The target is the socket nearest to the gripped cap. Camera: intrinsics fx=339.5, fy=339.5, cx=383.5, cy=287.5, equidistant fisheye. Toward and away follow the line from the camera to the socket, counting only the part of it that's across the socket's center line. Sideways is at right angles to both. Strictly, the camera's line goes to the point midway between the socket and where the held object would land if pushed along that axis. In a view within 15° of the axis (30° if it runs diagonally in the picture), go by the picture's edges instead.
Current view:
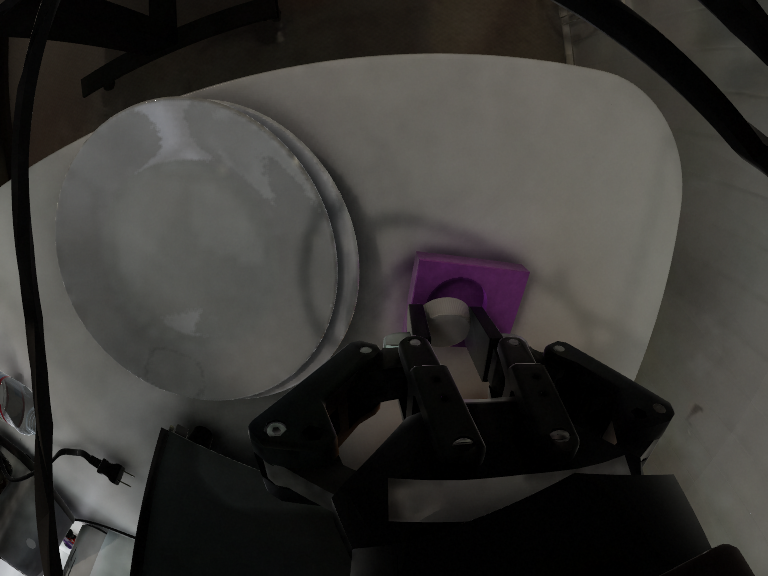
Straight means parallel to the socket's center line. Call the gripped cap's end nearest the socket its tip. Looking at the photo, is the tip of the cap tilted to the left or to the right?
To the right.
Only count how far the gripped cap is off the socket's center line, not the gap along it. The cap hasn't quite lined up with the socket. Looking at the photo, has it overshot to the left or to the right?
It has overshot to the left.
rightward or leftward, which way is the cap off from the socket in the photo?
leftward
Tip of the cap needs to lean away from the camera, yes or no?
Yes
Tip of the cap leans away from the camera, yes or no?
No
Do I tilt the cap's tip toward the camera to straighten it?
No.
